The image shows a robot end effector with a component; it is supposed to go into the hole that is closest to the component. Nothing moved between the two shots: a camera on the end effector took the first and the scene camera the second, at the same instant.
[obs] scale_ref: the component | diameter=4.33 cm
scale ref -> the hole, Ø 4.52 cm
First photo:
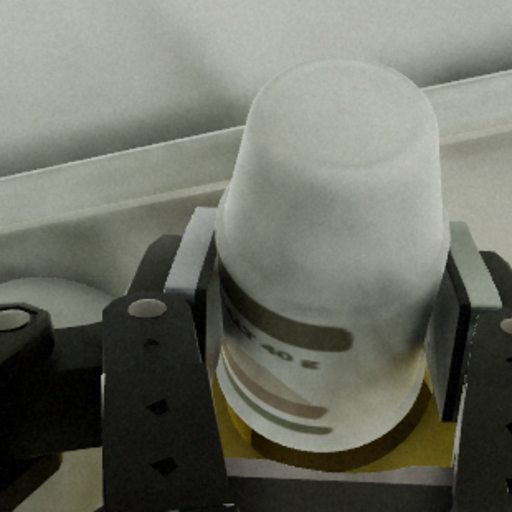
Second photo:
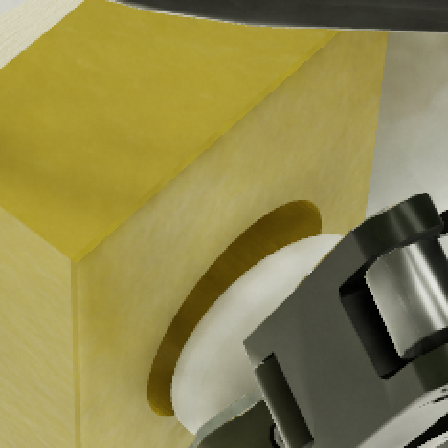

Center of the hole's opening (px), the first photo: (327, 372)
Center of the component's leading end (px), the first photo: (319, 355)
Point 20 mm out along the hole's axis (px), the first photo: (312, 322)
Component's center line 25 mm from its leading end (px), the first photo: (326, 287)
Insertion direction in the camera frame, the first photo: [0.17, 0.60, 0.78]
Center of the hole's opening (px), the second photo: (236, 309)
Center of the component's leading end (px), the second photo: (269, 331)
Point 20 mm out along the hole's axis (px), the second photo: (324, 375)
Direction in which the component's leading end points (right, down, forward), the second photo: [-0.64, -0.60, 0.49]
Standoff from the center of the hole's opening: 7.2 mm
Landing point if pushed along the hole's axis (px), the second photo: (238, 308)
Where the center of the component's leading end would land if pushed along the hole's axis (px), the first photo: (324, 371)
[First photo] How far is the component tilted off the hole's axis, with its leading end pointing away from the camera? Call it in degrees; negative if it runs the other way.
+3
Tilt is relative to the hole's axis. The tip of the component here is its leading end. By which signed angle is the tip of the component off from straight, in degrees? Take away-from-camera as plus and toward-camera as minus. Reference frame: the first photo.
+3°
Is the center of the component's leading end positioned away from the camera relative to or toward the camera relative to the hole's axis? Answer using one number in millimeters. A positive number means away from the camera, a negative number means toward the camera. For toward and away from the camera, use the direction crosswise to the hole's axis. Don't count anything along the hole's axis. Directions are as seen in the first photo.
+0.3
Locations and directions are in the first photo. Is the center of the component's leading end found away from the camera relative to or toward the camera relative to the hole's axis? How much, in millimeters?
0.3 mm away
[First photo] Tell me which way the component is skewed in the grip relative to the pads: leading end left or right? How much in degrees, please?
0 degrees
